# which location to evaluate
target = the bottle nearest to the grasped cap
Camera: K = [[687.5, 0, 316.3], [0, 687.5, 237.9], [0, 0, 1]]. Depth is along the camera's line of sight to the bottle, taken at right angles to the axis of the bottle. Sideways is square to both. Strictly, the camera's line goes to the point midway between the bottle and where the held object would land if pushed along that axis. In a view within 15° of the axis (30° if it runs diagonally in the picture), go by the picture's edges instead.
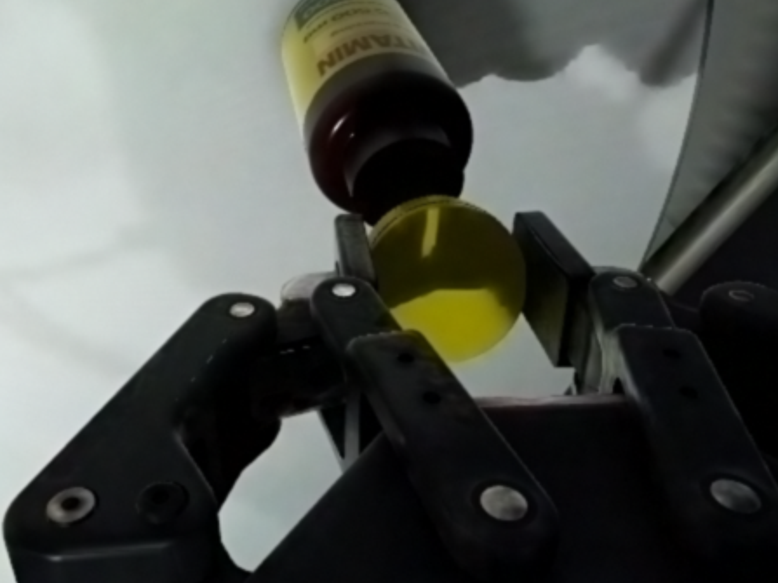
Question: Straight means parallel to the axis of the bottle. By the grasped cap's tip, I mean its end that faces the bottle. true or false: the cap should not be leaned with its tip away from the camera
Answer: true
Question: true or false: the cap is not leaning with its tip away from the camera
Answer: false
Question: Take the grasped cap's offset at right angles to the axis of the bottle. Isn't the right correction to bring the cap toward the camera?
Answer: Yes
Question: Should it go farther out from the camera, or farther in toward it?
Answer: Farther in toward the camera, 7.9 mm.
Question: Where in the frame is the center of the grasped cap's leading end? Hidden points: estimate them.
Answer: [434, 272]
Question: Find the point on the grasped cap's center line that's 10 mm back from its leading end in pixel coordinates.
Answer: [442, 282]
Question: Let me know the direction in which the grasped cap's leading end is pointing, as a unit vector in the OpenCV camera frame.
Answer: [-0.02, -0.19, 0.98]
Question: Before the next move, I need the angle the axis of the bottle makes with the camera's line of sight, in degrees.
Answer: 37.1
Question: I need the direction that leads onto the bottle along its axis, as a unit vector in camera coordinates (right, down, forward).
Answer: [-0.14, -0.61, 0.78]
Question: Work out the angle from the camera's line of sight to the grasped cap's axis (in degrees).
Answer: 17.5
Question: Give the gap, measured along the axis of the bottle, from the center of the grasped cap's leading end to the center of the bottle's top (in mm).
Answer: 26.9
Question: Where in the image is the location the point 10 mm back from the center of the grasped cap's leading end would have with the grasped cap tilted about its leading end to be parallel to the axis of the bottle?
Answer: [445, 298]
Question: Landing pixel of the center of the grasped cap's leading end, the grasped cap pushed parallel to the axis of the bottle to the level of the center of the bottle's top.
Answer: [409, 211]
